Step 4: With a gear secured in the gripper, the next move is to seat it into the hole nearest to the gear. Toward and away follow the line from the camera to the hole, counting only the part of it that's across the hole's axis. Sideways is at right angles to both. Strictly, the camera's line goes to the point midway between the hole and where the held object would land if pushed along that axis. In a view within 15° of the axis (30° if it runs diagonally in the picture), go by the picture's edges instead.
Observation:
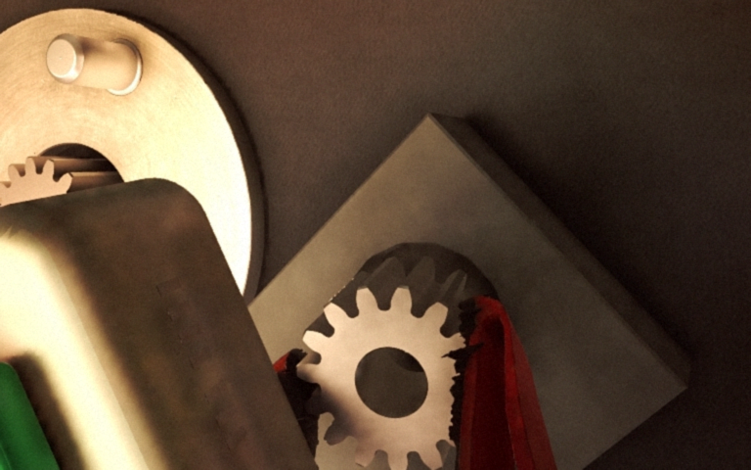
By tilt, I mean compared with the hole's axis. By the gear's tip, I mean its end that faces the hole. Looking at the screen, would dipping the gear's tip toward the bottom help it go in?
Yes
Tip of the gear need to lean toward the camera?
Yes
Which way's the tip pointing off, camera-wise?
Away from the camera.
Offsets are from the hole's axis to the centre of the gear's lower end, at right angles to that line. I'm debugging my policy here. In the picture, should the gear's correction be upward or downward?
Upward
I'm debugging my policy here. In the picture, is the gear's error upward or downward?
Downward
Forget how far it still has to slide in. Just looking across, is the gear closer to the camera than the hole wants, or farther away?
closer
